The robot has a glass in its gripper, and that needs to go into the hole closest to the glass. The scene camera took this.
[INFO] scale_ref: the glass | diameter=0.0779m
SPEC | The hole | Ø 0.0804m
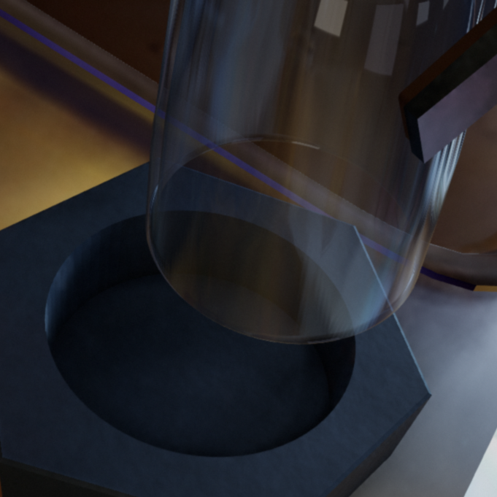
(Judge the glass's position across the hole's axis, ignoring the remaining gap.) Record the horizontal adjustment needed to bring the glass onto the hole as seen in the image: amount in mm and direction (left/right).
13.9 mm left
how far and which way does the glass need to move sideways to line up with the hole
13.9 mm left
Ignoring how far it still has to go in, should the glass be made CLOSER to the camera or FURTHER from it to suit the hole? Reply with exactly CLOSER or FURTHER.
CLOSER
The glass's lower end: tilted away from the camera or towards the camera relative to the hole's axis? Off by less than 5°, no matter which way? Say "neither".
neither
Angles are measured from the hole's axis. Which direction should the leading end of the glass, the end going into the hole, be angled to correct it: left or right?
left
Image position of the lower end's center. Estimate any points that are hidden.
[287, 233]
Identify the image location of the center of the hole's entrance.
[208, 321]
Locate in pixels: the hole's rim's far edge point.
[240, 219]
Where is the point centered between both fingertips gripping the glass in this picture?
[296, 24]
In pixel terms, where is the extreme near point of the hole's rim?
[168, 450]
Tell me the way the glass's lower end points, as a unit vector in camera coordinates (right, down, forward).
[-0.20, 0.53, 0.82]
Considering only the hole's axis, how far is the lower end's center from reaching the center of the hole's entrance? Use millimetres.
6.7 mm
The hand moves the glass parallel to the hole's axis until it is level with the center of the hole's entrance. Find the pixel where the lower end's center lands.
[281, 250]
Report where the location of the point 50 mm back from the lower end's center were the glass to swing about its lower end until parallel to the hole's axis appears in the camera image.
[334, 84]
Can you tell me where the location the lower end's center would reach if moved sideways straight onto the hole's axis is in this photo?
[212, 305]
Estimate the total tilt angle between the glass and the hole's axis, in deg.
5.4°
